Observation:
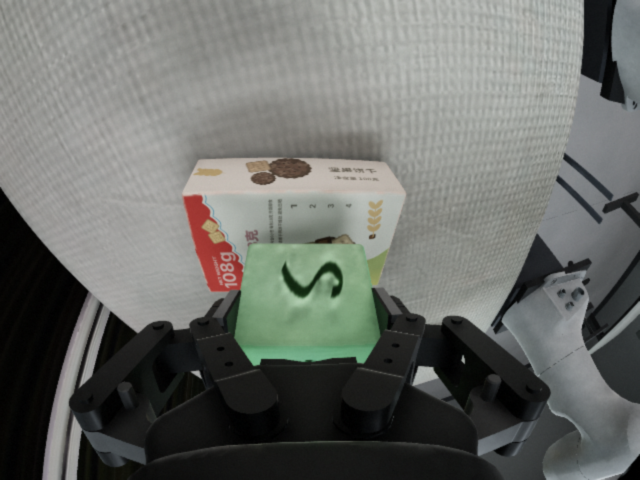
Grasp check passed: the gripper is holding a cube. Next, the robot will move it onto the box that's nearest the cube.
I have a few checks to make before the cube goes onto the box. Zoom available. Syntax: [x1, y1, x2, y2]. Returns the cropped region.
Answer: [110, 100, 480, 470]
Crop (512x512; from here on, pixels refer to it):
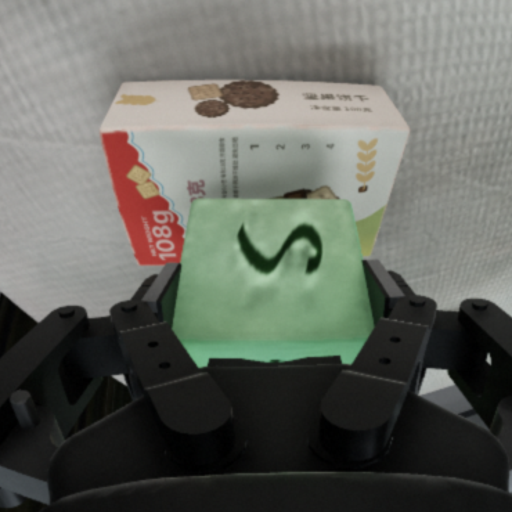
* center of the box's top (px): x=257, y=206
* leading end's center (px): x=272, y=247
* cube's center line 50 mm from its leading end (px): x=274, y=337
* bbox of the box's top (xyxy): [101, 126, 393, 267]
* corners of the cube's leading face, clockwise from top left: x=192, y=196, x=354, y=197, x=334, y=285, x=208, y=285
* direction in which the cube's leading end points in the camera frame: [-0.04, -0.68, 0.74]
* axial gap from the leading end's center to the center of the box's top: 23.6 mm
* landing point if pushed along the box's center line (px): x=268, y=213
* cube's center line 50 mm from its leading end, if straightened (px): x=283, y=337
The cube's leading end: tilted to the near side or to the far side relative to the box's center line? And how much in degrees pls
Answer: far side, 0.8°
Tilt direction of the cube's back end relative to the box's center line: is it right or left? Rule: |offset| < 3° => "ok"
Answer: left
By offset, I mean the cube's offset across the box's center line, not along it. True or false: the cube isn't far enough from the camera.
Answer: False
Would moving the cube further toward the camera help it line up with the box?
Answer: Yes
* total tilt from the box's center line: 4.7°
